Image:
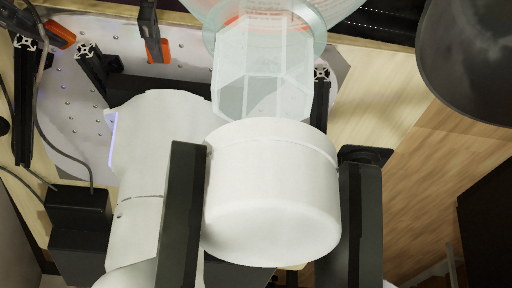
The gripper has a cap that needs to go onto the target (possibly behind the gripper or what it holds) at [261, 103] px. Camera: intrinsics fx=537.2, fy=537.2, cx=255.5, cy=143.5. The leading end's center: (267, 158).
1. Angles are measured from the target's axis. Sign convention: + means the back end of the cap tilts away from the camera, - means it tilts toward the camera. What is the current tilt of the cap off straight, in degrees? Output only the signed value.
-5
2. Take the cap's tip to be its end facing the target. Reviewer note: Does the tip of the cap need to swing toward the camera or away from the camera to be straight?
The tip needs to swing 5° toward the camera.
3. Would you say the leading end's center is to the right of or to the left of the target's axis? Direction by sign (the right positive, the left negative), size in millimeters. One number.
2
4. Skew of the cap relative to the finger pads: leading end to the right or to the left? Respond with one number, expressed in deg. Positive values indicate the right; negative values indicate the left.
1
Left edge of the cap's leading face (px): (198, 156)
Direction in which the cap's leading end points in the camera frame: [0.03, -0.81, 0.58]
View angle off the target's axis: 55 deg
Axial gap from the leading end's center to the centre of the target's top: 15 mm
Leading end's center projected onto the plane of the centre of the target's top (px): (269, 103)
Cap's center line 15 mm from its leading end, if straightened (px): (265, 220)
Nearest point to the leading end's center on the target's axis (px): (259, 157)
